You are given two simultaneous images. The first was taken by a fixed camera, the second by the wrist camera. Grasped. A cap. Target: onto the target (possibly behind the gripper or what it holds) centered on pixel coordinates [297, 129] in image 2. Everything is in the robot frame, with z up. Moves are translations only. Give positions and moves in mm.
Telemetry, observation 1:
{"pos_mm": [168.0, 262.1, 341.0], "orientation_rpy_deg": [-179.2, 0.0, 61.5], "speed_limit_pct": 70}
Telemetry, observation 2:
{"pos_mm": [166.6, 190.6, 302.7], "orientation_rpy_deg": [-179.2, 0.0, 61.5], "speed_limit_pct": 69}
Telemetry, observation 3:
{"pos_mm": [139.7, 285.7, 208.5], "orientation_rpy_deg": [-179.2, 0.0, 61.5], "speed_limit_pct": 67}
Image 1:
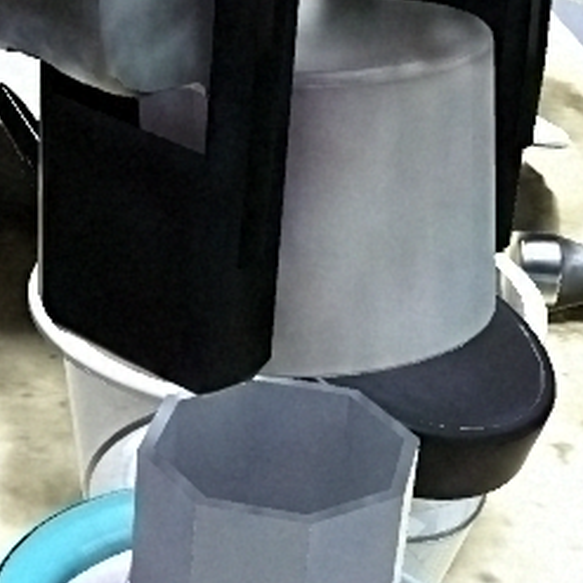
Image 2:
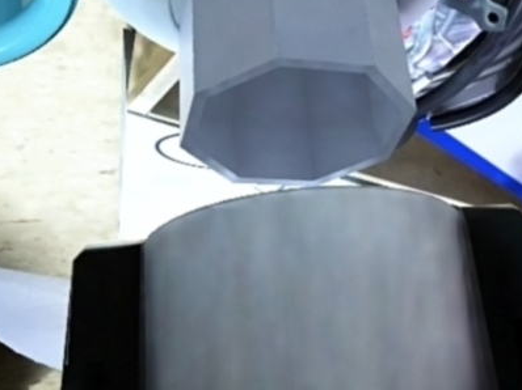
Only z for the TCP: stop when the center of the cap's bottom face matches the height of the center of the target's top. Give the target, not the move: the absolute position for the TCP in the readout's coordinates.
[139.7, 285.7, 193.6]
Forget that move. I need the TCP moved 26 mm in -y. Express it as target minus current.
[0.0, -26.0, 0.0]
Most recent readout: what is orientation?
[-179.2, 0.0, 61.5]
